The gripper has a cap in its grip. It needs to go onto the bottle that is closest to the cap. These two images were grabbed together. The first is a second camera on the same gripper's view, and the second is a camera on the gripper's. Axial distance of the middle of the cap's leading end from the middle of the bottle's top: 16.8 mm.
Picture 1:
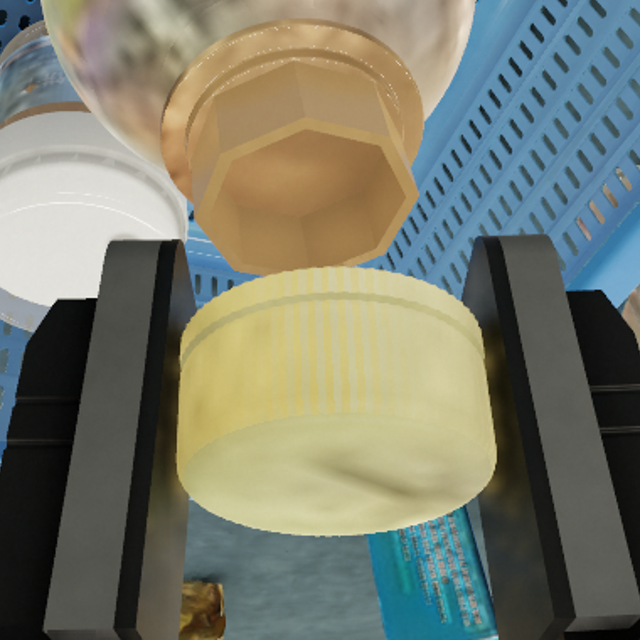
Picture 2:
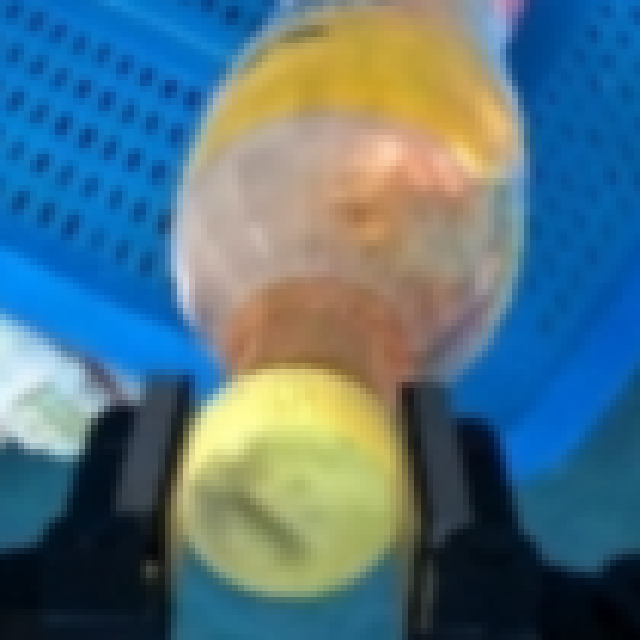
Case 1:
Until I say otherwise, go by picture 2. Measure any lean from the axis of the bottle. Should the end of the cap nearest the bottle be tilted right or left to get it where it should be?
right

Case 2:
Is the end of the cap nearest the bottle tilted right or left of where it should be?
left

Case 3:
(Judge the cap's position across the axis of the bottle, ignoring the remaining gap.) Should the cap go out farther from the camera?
Yes

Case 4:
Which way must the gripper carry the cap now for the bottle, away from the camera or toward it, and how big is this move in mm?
Away from the camera, 4.5 mm.

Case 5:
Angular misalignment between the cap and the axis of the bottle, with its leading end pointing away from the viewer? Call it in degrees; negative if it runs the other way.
8.6

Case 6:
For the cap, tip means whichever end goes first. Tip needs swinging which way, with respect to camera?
Toward the camera.
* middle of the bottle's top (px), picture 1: (309,207)
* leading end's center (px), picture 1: (331,351)
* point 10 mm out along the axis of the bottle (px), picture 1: (322,272)
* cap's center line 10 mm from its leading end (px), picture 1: (334,443)
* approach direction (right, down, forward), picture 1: [-0.15, -0.70, 0.70]
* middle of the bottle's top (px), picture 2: (307,411)
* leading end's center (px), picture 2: (293,459)
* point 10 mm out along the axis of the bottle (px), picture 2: (298,453)
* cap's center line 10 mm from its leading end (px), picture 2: (292,499)
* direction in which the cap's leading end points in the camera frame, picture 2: [0.04, -0.28, 0.96]
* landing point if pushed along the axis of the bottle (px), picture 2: (308,387)
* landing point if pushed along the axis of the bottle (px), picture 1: (309,236)
